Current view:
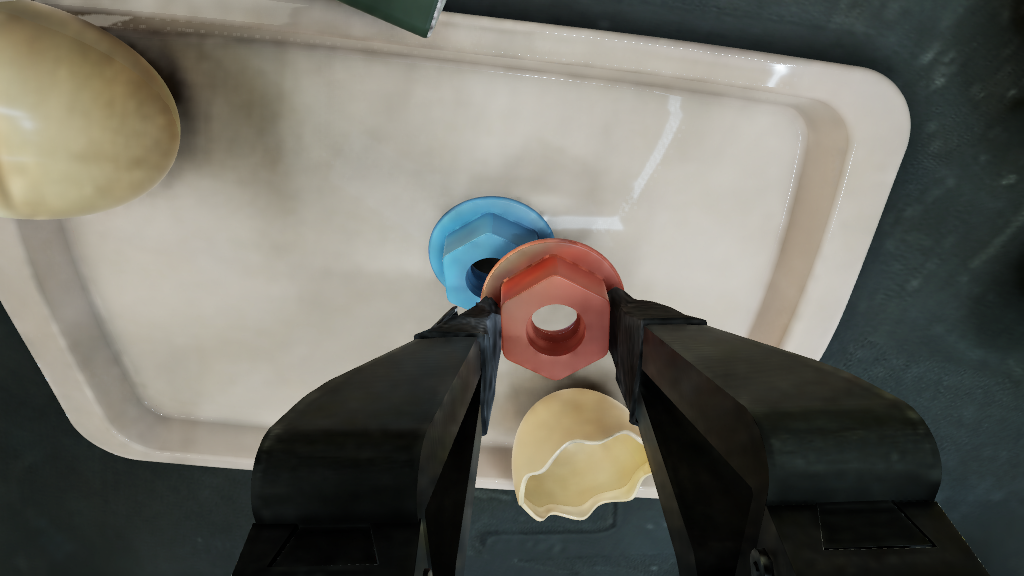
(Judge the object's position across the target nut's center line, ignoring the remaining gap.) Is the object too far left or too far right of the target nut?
right
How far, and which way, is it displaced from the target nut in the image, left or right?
15.0 mm right
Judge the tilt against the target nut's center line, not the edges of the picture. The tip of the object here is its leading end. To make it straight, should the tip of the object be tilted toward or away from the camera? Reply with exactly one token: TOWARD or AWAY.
TOWARD
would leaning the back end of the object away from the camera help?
yes
